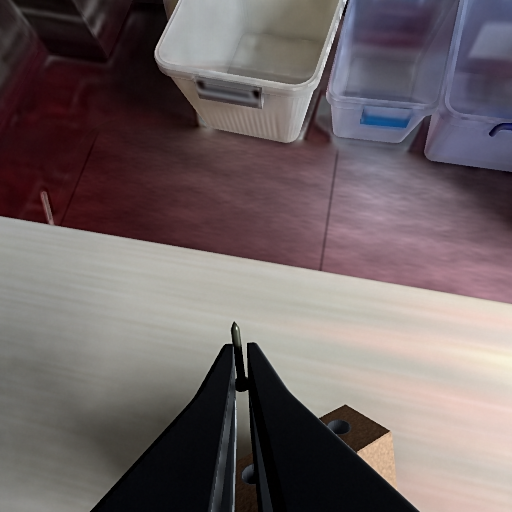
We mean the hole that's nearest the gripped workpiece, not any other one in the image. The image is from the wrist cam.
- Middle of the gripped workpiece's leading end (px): (242, 384)
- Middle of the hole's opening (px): (254, 473)
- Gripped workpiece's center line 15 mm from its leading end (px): (237, 348)
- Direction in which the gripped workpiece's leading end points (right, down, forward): [0.08, 0.91, 0.41]
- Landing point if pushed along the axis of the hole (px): (255, 473)

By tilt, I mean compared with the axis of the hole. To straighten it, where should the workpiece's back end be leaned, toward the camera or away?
It should be leaned away from the camera.

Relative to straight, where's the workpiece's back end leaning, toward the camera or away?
It's leaning toward the camera.
